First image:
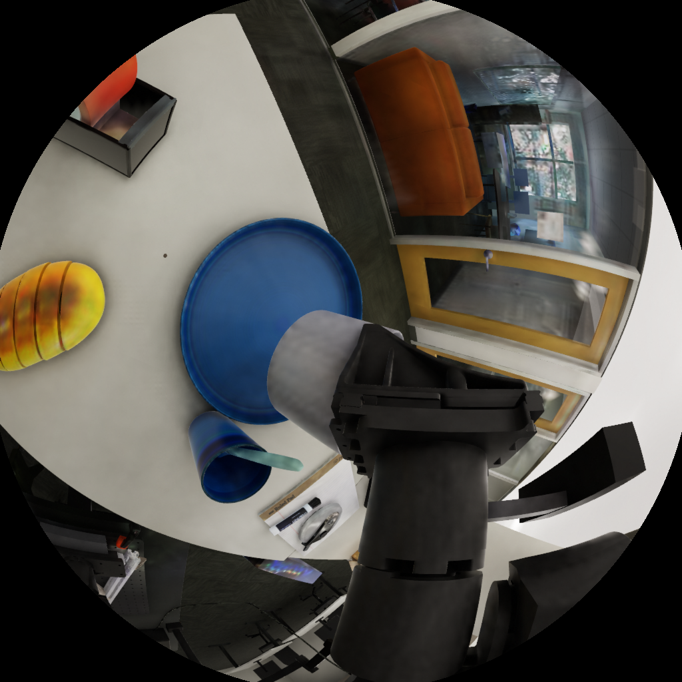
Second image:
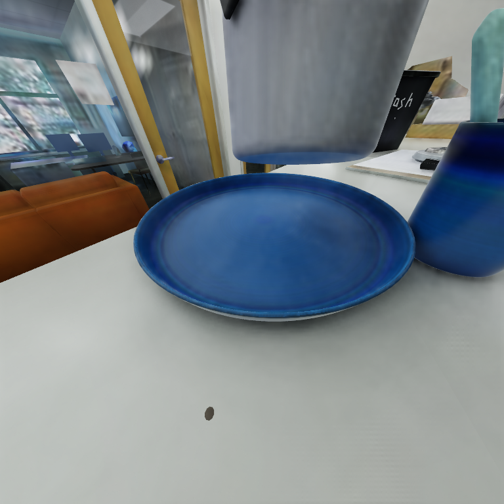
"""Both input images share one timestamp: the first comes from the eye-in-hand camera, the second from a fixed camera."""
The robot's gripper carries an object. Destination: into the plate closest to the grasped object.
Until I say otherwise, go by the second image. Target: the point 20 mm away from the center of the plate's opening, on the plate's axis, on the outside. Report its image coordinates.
[264, 184]
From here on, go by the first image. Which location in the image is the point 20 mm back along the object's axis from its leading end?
[321, 370]
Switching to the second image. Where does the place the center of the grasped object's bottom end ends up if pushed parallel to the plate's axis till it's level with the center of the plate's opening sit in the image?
[290, 201]
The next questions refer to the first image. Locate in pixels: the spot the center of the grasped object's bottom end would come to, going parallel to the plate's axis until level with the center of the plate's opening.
[286, 352]
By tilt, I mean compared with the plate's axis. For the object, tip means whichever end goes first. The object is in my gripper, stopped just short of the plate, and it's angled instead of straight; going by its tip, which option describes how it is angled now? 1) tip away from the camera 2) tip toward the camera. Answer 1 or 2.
2
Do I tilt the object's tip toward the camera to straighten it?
No.
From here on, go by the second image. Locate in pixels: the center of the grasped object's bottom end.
[295, 160]
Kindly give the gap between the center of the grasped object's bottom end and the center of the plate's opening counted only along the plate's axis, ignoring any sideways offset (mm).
38.3
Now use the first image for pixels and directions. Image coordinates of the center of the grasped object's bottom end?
[306, 362]
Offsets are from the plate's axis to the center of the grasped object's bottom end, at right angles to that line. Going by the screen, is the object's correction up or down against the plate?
The correction is up on the screen.
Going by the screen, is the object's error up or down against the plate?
The error is down on the screen.
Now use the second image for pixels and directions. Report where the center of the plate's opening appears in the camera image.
[264, 204]
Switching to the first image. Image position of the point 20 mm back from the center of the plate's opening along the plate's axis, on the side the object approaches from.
[300, 331]
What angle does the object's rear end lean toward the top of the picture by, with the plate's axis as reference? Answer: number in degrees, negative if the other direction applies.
-1
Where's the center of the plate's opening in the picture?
[290, 328]
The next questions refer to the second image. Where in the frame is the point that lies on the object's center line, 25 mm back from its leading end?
[300, 125]
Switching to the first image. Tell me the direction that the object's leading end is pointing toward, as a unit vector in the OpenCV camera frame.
[-0.83, -0.32, 0.46]
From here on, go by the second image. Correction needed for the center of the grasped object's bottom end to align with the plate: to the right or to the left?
left
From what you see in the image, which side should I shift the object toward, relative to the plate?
The left
